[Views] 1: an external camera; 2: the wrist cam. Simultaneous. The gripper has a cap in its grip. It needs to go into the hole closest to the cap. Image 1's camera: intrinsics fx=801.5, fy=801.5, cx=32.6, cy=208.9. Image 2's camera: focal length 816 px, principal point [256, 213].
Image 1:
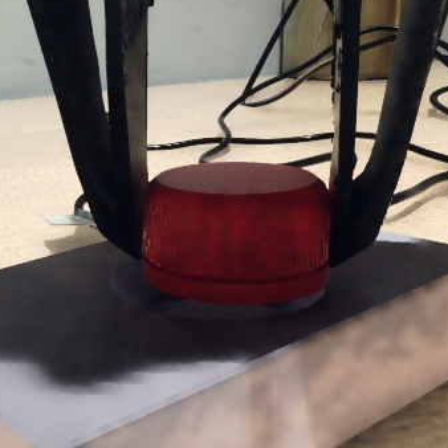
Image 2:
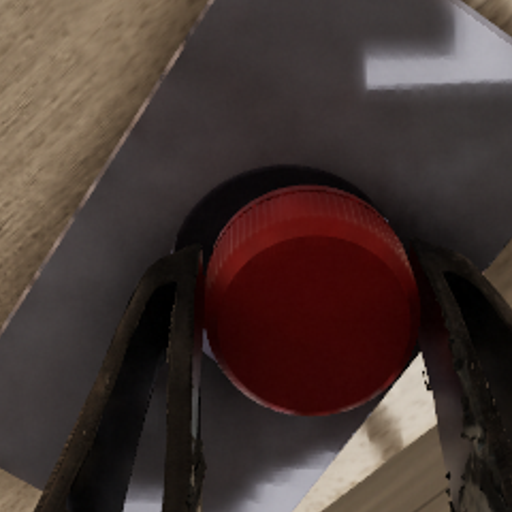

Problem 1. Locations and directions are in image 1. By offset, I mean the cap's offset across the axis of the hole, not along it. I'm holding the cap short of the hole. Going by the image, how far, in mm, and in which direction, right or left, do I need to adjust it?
3.3 mm, left
